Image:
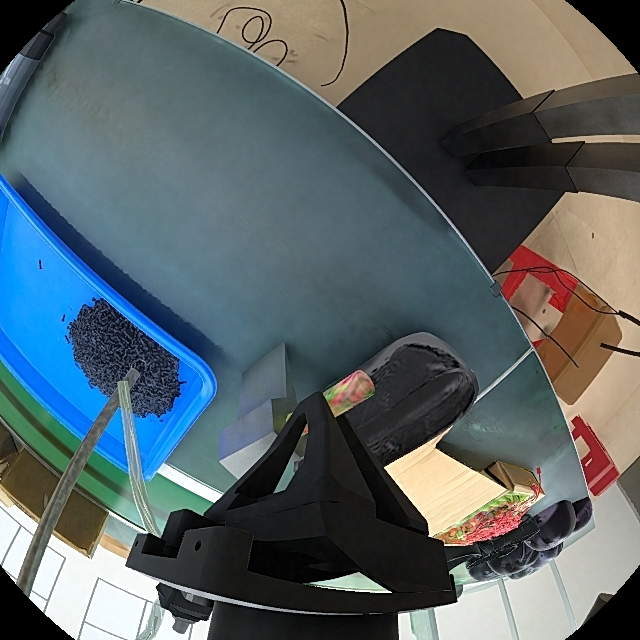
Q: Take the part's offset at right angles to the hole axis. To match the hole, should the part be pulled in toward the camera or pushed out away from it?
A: Pushed out
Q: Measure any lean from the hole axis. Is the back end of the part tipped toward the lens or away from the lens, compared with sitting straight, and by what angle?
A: Toward the lens, 4°
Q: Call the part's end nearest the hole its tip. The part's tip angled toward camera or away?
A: away
